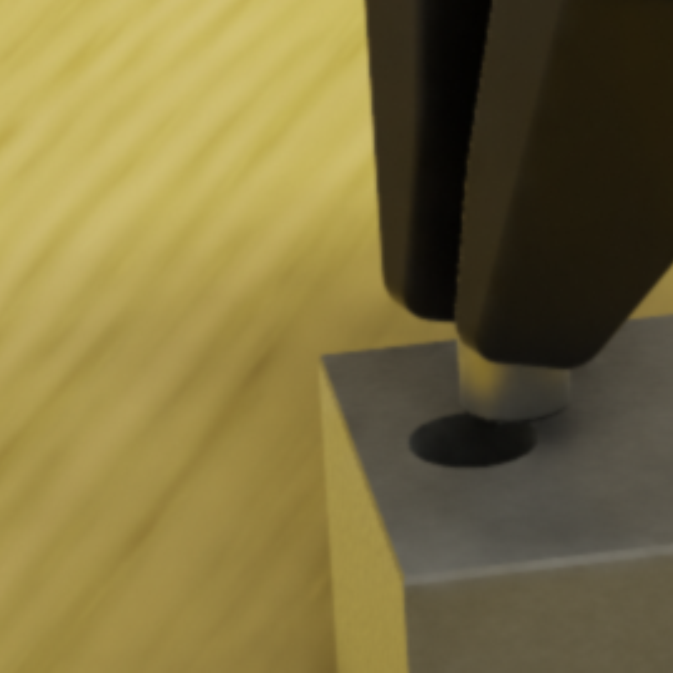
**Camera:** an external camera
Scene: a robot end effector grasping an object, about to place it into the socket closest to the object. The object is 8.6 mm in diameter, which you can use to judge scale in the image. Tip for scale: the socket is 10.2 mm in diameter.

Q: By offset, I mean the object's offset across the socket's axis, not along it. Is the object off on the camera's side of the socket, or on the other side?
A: the other side
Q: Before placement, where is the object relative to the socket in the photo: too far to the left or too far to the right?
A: It's too far to the right.
